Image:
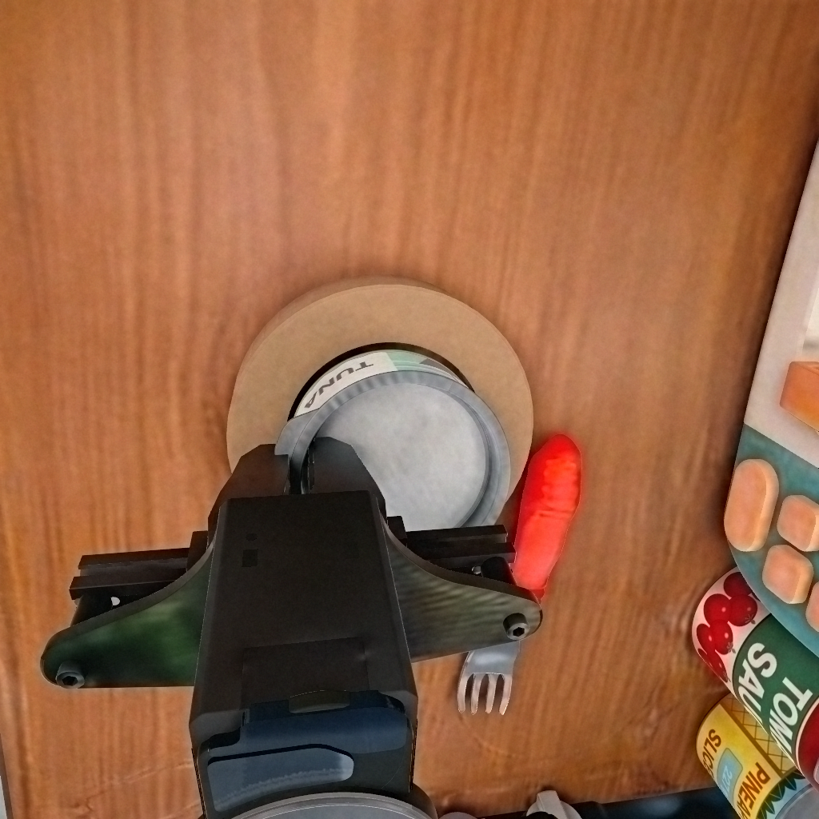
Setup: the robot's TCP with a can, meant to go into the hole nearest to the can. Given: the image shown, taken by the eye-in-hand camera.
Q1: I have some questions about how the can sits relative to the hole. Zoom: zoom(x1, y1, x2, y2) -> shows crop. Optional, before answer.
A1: zoom(180, 240, 590, 650)
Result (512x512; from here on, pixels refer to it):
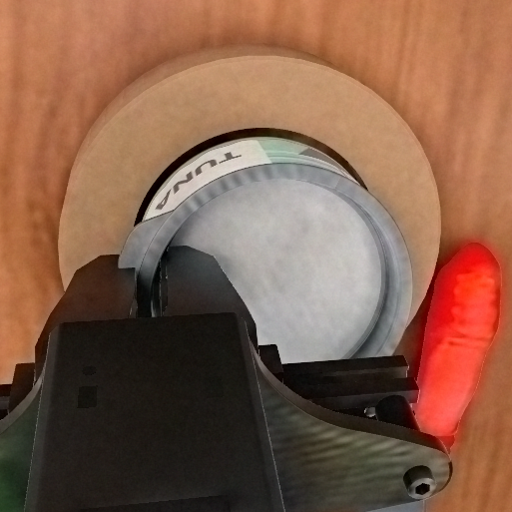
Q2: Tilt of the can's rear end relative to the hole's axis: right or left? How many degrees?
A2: 1° right
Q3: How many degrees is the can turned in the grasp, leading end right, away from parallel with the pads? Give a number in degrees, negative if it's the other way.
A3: -1
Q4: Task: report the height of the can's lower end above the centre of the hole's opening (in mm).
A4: 2.4
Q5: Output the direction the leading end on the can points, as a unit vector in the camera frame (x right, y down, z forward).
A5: [-0.19, -0.30, 0.94]
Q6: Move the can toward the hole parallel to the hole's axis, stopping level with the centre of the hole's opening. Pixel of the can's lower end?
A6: [256, 249]
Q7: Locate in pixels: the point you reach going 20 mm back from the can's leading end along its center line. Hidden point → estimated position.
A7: [270, 281]
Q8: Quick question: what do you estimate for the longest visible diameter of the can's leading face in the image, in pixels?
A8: 240
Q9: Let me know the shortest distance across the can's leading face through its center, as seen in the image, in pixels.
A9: 220
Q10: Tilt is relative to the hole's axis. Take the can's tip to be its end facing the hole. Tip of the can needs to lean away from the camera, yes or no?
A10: No
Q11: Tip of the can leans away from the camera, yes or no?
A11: Yes
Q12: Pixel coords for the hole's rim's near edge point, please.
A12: [214, 136]
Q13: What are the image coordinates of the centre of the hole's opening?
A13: [257, 249]
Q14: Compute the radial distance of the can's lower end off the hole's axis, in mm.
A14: 0.4
